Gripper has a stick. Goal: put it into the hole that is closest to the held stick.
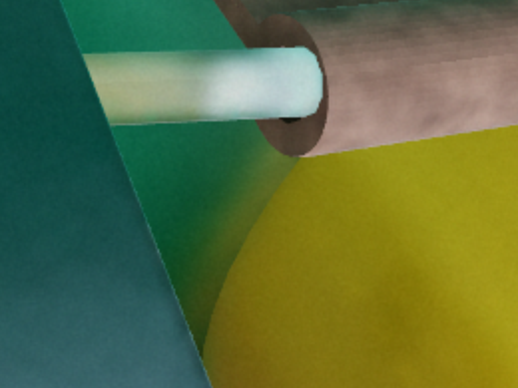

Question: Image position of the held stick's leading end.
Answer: x=304, y=81

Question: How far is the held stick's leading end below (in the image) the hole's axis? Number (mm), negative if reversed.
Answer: 0

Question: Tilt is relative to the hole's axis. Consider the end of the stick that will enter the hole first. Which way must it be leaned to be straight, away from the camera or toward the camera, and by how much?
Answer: Away from the camera, 5°

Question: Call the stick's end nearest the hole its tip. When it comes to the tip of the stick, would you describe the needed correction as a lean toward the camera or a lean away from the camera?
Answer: Away

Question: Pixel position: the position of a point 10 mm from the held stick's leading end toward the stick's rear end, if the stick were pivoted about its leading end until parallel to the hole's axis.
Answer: x=196, y=95

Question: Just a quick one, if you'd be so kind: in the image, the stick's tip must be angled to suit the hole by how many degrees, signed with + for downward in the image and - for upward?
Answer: -4°

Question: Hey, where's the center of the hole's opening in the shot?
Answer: x=285, y=85

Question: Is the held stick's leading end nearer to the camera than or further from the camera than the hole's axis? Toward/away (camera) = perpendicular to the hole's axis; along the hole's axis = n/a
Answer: Nearer

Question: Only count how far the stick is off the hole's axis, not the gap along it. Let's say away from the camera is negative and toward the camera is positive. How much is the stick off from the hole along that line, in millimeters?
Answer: +5 mm

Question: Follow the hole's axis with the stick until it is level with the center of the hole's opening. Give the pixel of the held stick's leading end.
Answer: x=321, y=79

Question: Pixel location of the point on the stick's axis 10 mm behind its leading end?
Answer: x=189, y=86

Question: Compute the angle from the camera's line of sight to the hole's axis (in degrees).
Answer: 56 degrees
